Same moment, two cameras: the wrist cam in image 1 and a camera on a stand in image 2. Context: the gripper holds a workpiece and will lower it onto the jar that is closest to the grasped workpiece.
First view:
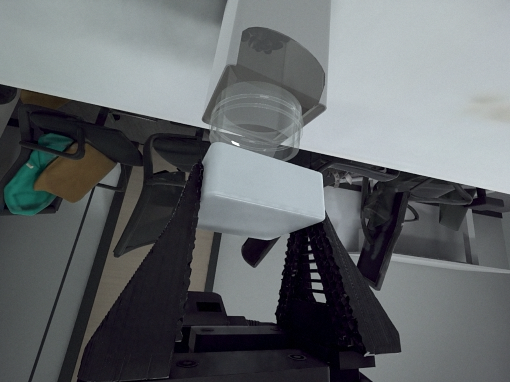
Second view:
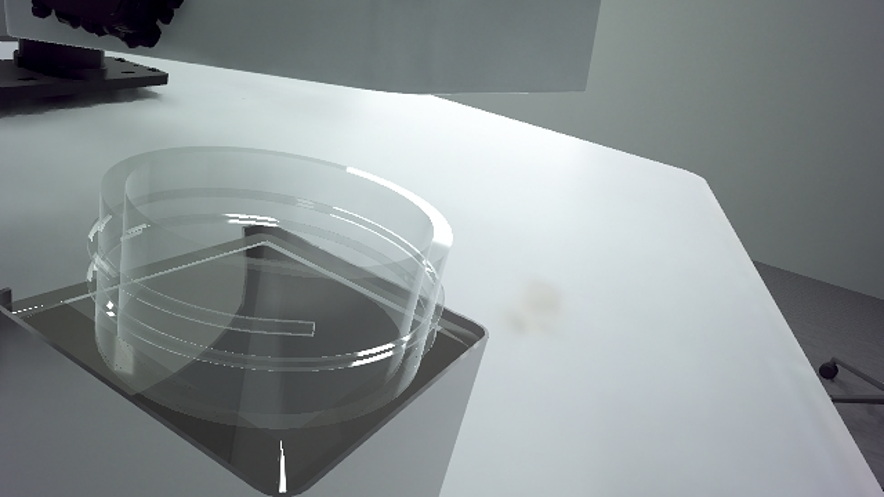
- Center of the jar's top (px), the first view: (254, 146)
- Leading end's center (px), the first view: (249, 182)
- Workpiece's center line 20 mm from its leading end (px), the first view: (247, 215)
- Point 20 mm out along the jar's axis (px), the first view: (249, 178)
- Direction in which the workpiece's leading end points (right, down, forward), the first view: [0.05, -0.91, 0.41]
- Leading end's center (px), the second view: (335, 67)
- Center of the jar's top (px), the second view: (290, 199)
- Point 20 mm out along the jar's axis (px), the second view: (311, 70)
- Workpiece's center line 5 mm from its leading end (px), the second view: (337, 30)
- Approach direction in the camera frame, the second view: [-0.24, 0.90, 0.36]
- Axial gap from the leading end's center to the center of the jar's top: 21.3 mm
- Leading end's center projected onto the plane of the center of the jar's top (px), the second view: (311, 205)
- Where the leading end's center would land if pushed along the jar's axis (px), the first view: (254, 148)
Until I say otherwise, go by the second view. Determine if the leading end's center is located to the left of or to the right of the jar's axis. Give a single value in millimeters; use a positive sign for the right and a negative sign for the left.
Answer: 3.2
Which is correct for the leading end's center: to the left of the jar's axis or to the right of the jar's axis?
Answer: Right
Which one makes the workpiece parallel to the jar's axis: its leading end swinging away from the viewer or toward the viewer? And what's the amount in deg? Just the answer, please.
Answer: Away, 6°
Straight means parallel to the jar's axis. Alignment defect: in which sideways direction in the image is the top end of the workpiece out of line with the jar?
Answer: Left
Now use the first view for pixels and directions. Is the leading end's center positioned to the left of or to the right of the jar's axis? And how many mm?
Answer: Right, 0.3 mm
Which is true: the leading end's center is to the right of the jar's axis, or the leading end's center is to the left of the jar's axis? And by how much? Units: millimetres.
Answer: Right, 0.3 mm
